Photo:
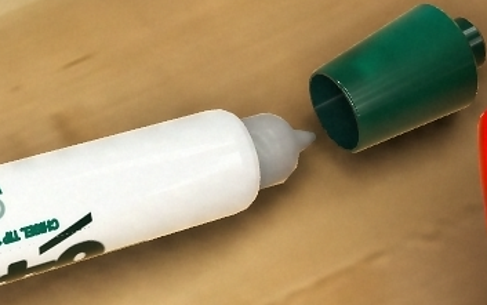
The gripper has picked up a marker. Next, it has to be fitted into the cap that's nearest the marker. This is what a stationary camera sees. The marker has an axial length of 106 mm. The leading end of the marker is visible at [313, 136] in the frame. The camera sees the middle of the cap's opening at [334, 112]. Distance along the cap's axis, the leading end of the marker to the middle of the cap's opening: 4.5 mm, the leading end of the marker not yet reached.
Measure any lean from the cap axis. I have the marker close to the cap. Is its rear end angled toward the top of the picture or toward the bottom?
Top

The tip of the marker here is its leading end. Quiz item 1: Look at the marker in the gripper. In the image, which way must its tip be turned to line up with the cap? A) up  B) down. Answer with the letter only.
A

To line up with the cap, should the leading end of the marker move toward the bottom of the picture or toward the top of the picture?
Up

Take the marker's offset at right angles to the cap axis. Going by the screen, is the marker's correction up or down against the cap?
The correction is up on the screen.

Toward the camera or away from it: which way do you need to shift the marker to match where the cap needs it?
Toward

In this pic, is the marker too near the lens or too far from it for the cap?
Too far

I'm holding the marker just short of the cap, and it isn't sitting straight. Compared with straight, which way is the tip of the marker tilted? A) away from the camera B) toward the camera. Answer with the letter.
A

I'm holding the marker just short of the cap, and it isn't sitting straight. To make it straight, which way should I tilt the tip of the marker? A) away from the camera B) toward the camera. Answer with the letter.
B
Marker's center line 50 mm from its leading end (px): [38, 214]
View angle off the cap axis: 67 deg
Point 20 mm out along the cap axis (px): [232, 165]
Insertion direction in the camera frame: [0.87, -0.46, 0.17]
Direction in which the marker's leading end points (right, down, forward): [0.91, -0.28, 0.31]
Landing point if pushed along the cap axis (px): [336, 124]
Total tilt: 13 deg
